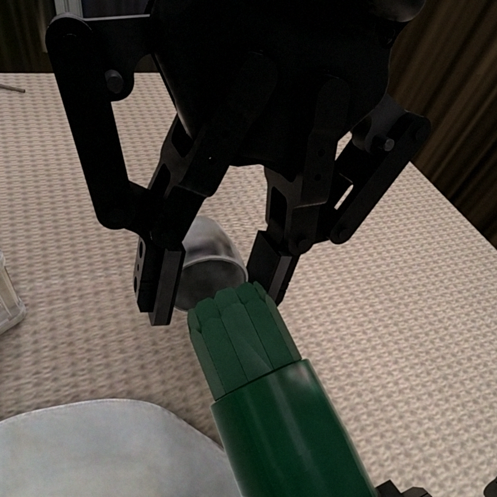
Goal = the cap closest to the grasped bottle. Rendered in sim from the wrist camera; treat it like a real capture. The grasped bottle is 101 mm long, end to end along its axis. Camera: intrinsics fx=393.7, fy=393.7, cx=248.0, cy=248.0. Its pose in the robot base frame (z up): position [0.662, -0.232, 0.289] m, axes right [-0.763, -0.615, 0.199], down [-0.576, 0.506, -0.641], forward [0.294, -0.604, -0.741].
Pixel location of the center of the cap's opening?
(206, 287)

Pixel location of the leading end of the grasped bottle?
(223, 300)

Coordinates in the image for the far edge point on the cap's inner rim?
(213, 308)

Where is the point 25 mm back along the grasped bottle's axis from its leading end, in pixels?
(251, 364)

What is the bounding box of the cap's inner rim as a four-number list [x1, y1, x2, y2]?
[167, 259, 243, 311]

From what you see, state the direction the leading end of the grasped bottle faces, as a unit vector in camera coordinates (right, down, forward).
[-0.42, -0.84, 0.35]

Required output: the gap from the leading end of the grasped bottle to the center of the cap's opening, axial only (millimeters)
24.9

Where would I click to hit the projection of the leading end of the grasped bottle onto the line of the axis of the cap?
(219, 333)

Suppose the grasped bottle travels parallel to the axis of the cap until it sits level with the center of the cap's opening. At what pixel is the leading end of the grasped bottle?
(209, 253)

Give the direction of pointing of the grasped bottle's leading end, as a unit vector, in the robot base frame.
[0.90, -0.38, 0.19]

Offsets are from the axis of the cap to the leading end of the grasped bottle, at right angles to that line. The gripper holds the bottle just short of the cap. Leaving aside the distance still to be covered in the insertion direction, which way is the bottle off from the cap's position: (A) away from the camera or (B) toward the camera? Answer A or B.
B

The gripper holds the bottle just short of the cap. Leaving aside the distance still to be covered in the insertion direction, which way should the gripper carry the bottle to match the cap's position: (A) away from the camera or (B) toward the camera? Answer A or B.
A

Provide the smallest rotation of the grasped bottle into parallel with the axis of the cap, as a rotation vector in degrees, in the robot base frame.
[9, 15, -13]

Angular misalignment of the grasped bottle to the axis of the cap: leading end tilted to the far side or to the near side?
Near side

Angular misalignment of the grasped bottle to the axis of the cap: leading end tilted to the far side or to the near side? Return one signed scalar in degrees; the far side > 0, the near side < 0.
-21.0

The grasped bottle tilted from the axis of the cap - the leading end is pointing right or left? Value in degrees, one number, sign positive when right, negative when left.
-7.2

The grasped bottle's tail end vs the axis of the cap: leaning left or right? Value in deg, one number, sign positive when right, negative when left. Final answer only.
7.2

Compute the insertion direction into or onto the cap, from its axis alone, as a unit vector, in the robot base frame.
[0.80, -0.58, -0.12]
